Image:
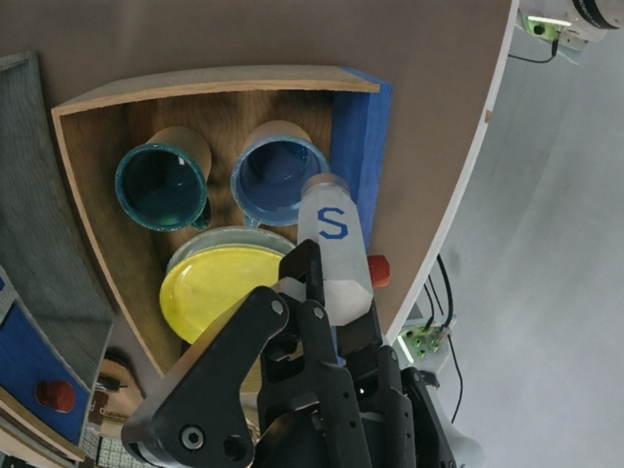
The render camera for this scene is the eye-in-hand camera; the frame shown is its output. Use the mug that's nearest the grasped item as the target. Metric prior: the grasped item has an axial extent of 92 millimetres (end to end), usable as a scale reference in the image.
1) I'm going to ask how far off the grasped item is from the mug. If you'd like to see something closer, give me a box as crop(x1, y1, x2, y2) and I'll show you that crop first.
crop(70, 30, 410, 370)
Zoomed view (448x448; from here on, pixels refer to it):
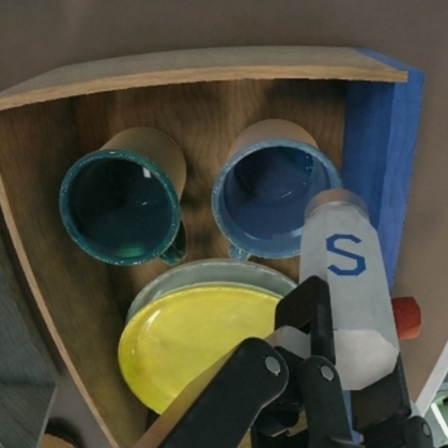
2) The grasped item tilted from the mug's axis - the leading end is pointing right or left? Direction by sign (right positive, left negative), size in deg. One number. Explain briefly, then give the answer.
Leading end at (336, 214)
50 mm back along its center line: (341, 280)
If it were straight, that would be at (357, 272)
The difference has a component of 17.5 px left
At about 2.45 px/mm, that's 17.5 / 2.45 = 7.1 mm
Its back end leans asin(7.1 / 50) = 8° that way, so its leading end points right
=> 8
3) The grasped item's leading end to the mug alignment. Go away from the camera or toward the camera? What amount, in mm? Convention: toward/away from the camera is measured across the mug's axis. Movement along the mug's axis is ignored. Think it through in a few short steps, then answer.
Leading end at (336, 214), mug at (278, 203)
Gap along the axis ≈ 31.3 mm
Pushed straight in, it lands at (326, 188)
Its miss has a component of 3.2 px toward the camera
Scale that way ≈ 1.57 px/mm
Offset = 3.2 / 1.57 = 2.0 mm
=> away, 2.0 mm
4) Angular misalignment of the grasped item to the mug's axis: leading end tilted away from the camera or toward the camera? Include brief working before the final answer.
If it were straight, the grasped item would be seen about 30° from end-on
It's seen about 33° from end-on
Its back end leans 33 - 30 = 3° away from the camera, so its leading end points toward the camera
=> toward
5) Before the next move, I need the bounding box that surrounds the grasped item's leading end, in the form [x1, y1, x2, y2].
[305, 187, 366, 239]
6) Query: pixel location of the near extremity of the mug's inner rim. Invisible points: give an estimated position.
(263, 148)
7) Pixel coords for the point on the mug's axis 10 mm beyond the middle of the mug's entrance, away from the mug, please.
(279, 211)
